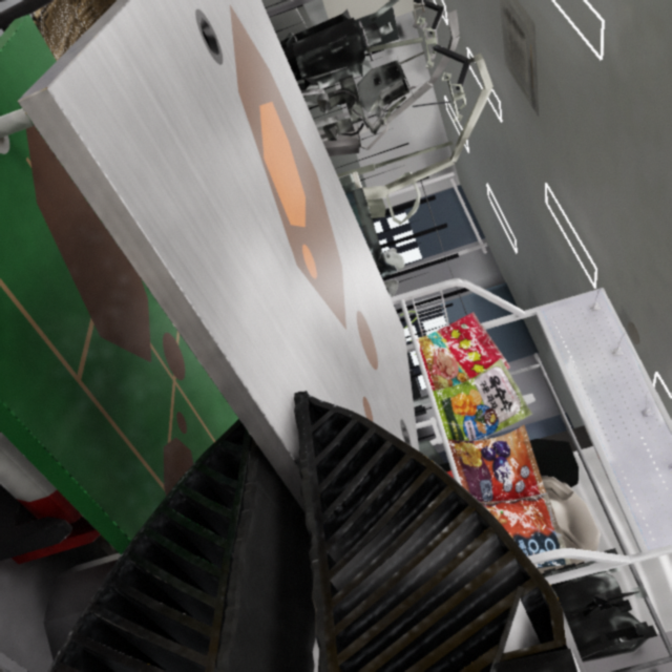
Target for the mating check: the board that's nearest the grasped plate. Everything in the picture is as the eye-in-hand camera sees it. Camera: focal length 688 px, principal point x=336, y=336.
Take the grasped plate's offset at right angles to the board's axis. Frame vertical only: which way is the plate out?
Toward the top
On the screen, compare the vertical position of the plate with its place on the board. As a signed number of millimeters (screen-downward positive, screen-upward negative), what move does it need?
+1 mm
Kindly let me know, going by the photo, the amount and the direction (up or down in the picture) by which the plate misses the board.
Up, 1 mm
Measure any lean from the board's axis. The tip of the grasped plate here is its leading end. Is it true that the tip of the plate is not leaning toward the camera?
Yes
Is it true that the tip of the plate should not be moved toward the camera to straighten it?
No
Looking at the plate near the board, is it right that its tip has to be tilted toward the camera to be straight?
Yes
